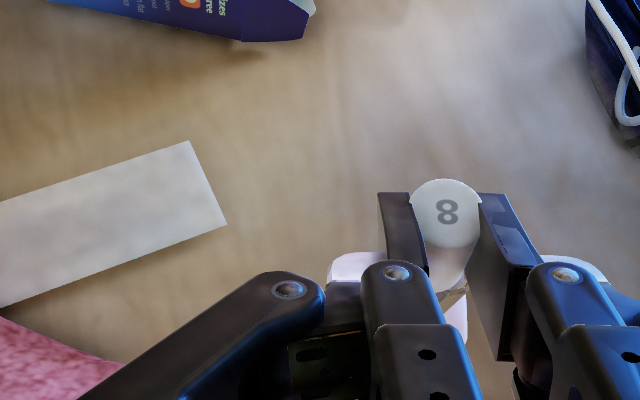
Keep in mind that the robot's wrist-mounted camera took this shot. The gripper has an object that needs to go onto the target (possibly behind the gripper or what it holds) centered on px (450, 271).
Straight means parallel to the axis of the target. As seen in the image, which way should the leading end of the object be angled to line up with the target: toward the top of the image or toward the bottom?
top

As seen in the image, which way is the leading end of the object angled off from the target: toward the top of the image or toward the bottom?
bottom

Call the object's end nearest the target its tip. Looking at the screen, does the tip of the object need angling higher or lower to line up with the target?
Higher

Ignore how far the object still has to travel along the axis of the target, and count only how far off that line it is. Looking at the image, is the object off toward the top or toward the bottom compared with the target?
It's off toward the top of the image.

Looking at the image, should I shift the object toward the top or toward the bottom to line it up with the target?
Shift it toward the bottom of the image.

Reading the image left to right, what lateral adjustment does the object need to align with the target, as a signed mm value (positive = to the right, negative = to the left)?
+7 mm

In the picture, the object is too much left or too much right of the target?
Too much left

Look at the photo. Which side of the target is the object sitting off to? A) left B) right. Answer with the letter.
A

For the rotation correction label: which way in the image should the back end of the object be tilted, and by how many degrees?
Right, 7°

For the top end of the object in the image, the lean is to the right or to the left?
left

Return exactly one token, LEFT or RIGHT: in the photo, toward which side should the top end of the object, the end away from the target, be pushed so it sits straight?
RIGHT
